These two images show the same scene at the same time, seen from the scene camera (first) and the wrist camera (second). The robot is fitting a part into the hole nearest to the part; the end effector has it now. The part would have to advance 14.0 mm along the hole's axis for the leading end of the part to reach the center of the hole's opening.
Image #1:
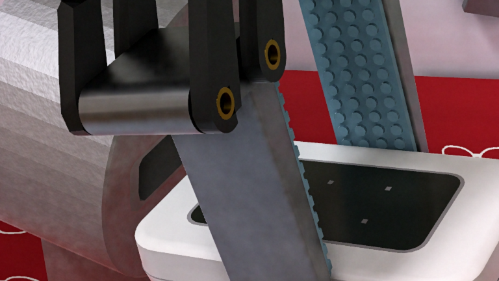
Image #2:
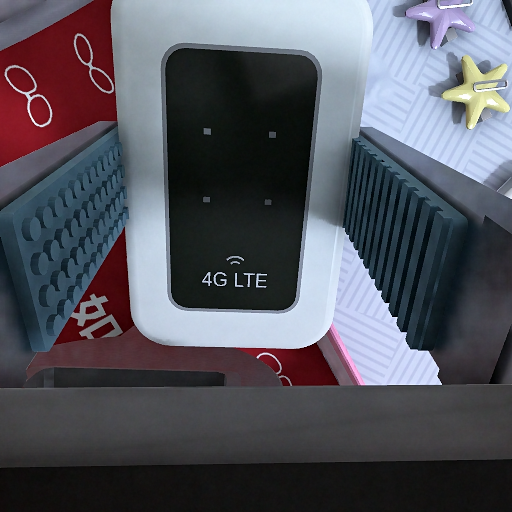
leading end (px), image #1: (179, 203)
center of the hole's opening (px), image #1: (191, 133)
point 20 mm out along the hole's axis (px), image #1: (250, 155)
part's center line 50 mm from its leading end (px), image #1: (344, 225)
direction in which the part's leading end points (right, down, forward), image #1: [-0.86, -0.08, 0.50]
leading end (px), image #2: (232, 337)
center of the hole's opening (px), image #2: (130, 379)
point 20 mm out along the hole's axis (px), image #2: (131, 314)
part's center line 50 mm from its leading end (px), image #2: (238, 170)
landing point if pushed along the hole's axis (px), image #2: (230, 382)
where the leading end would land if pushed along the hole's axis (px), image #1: (136, 186)
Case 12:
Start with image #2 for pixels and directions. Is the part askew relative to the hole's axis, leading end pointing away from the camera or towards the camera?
away
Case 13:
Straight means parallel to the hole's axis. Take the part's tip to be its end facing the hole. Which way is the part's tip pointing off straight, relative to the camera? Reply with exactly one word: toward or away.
away
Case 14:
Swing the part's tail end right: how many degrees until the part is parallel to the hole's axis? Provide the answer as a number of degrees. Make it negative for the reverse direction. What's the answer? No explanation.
2
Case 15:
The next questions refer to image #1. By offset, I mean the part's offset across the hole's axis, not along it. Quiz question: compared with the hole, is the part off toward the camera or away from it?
Toward it
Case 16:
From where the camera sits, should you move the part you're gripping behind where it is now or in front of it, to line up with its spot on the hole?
Behind
